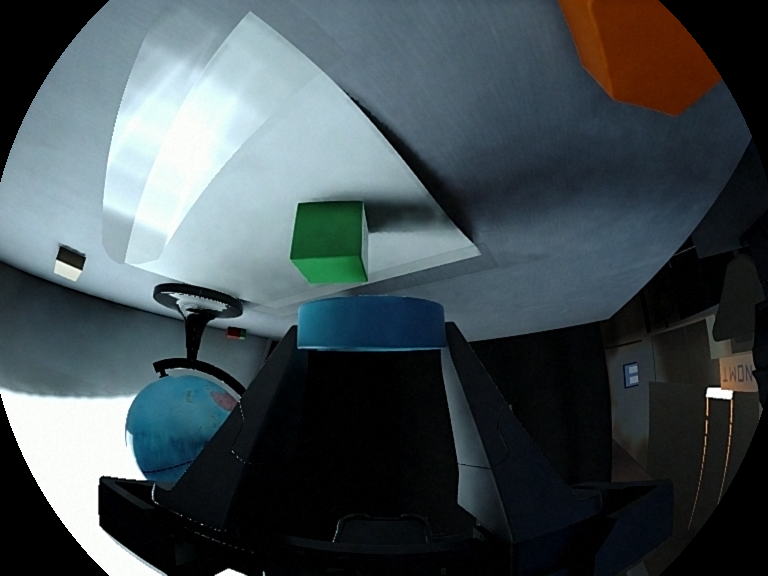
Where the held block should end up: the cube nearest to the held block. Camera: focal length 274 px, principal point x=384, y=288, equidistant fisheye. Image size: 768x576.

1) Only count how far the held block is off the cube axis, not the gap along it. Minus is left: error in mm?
15.3 mm
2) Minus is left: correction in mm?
-15.3 mm
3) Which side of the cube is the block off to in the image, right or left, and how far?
Right, 15.3 mm
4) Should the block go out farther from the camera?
Yes
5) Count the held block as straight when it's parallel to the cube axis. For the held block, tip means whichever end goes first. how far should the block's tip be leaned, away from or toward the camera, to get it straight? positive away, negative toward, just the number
+4.7°
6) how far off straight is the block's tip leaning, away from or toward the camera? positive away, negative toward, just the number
-4.7°
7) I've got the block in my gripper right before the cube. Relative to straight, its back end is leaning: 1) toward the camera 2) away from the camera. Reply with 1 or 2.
2
